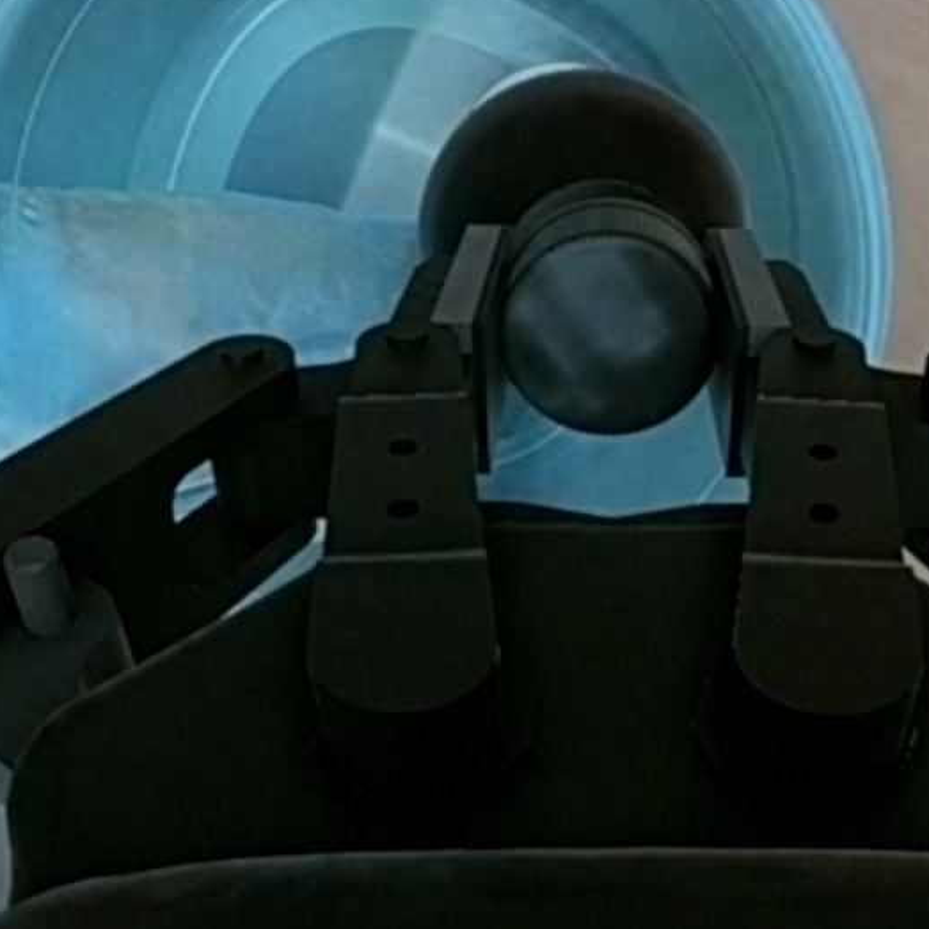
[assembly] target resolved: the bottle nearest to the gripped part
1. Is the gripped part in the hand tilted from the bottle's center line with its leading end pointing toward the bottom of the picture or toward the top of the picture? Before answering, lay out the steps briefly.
Leading end at [609, 297]
10 mm back along its center line: [609, 320]
If it were straight, that would be at [615, 315]
The difference has a component of 5.7 px toward the bottom of the picture
At about 6.87 px/mm, that's 5.7 / 6.87 = 0.8 mm
Its back end leans asin(0.8 / 10) = 5° that way, so its leading end points toward the top of the picture
=> Up
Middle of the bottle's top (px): [600, 280]
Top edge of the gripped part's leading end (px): [609, 197]
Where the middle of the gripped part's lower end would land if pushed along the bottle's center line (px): [603, 280]
